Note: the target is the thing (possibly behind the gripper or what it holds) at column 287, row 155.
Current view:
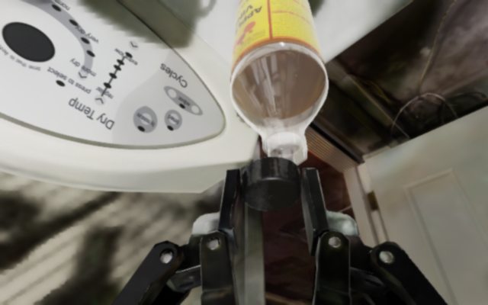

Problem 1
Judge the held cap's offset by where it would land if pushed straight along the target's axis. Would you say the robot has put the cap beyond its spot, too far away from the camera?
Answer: No
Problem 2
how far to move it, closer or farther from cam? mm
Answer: farther, 14.0 mm
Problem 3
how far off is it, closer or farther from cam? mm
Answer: closer, 14.0 mm
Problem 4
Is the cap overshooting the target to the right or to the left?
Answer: left
